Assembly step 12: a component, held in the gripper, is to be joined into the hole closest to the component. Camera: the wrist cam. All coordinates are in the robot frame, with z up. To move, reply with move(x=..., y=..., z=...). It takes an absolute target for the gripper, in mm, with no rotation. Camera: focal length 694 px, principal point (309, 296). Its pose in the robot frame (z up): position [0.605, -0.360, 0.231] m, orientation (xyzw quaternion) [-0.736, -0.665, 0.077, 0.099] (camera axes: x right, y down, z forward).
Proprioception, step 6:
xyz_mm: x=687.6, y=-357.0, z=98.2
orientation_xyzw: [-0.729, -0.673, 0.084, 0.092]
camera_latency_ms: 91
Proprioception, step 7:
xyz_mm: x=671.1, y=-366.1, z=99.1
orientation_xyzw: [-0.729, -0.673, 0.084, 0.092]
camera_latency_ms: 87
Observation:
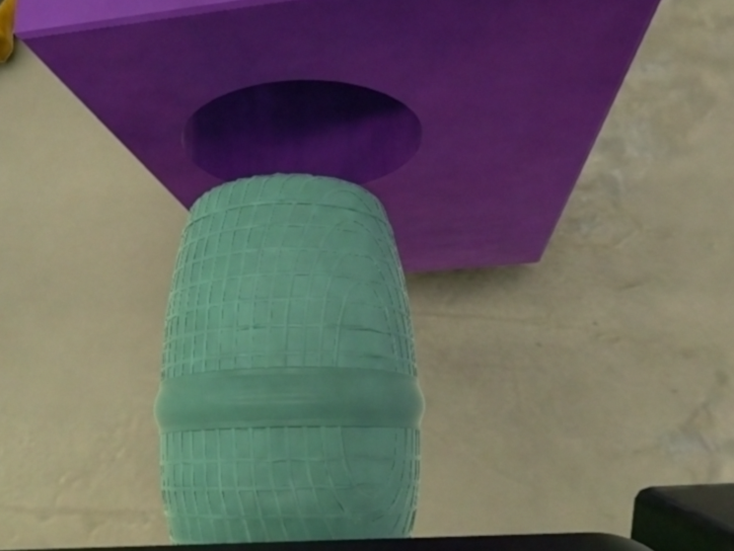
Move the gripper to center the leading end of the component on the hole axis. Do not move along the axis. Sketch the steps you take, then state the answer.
Now at x=671.1, y=-366.1, z=99.1
Move by x=0.2, y=3.2, z=-6.3
x: 671.1 + 0.2 = 671.3
y: -366.1 + 3.2 = -362.9
z: 99.1 - 6.3 = 92.8
So: move(x=671.3, y=-362.9, z=92.8)
